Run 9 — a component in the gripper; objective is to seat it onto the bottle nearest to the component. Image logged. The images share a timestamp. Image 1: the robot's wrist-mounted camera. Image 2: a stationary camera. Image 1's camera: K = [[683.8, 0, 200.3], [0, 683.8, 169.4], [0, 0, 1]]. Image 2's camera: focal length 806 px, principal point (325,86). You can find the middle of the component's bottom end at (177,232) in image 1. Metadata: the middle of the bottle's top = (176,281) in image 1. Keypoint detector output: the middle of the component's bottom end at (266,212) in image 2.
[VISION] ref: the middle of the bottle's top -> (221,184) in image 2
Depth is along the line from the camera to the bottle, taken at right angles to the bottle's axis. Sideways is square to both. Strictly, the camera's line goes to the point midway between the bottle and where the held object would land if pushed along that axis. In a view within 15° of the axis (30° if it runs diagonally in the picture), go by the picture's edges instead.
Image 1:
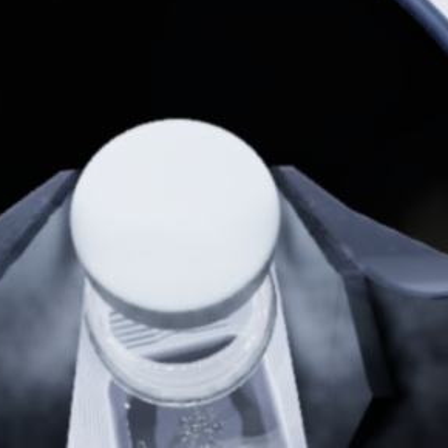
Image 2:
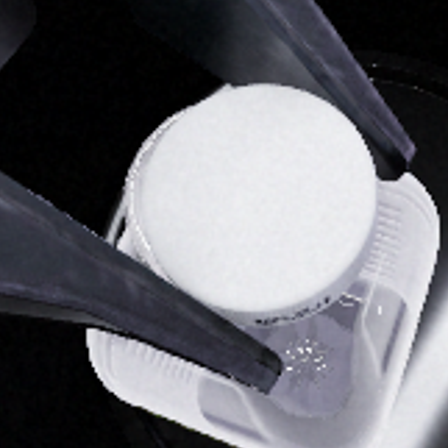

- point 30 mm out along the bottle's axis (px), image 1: (167,219)
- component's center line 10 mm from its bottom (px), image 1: (175,212)
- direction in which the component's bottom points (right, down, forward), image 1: [0.01, 0.46, 0.89]
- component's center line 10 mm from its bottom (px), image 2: (259,194)
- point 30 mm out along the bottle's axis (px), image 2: (188,115)
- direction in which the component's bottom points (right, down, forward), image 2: [0.06, 0.44, 0.89]
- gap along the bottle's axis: 0.03 cm
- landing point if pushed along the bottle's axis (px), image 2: (266,212)
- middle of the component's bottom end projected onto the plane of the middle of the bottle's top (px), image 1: (177,233)

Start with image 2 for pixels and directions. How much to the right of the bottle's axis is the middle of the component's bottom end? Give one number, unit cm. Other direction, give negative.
0.53

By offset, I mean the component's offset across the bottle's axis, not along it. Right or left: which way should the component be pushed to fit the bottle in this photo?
It should be pushed to the left.

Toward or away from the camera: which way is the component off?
Toward the camera

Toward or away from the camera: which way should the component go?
Away from the camera
